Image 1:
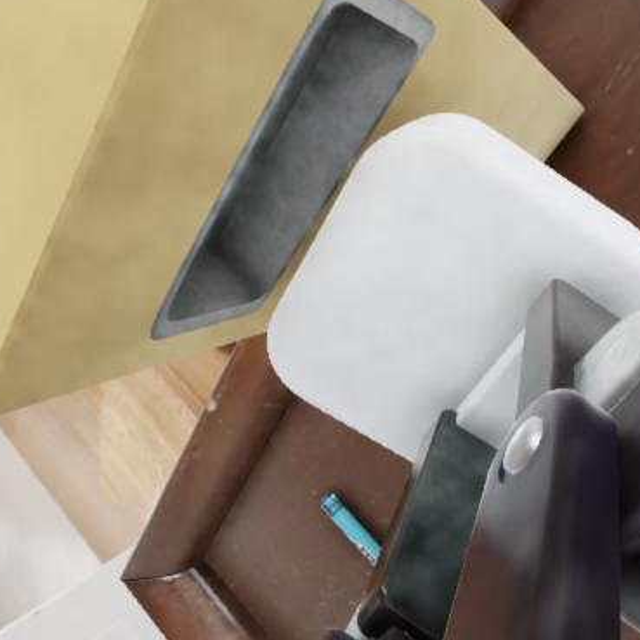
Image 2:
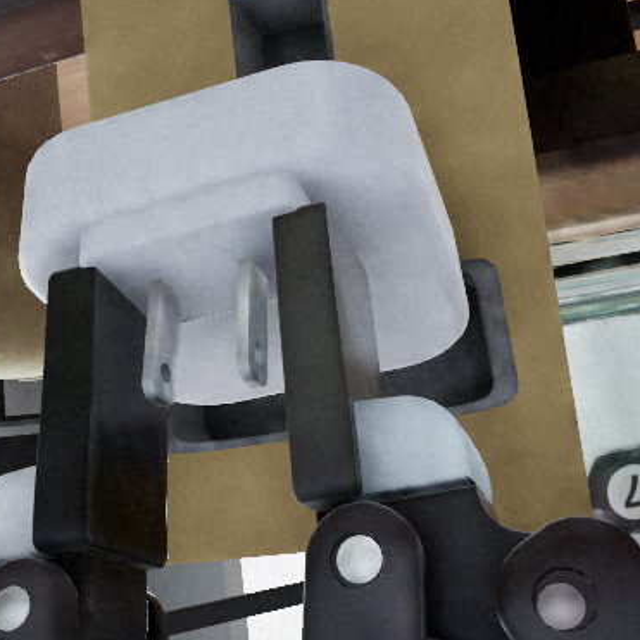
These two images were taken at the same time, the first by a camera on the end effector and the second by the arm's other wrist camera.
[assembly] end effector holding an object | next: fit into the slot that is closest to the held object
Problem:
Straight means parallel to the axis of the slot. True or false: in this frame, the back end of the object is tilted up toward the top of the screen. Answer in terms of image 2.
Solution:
True
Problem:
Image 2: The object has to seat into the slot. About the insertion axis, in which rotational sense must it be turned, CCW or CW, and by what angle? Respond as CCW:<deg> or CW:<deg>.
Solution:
CW:2
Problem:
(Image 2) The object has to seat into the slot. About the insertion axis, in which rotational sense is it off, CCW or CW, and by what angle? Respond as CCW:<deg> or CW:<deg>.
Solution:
CCW:2
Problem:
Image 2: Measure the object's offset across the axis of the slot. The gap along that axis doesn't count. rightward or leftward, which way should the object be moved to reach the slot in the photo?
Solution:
leftward
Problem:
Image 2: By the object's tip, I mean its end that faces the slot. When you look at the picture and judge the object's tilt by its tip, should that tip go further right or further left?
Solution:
The tip should go further left.
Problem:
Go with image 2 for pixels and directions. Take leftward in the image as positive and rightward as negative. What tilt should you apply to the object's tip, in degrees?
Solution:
5°
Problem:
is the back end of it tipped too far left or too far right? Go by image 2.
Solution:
left
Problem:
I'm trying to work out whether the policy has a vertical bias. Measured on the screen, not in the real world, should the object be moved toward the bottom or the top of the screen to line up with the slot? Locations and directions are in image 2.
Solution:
Bottom
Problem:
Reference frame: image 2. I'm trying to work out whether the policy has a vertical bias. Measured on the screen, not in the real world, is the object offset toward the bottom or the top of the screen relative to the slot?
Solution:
Top
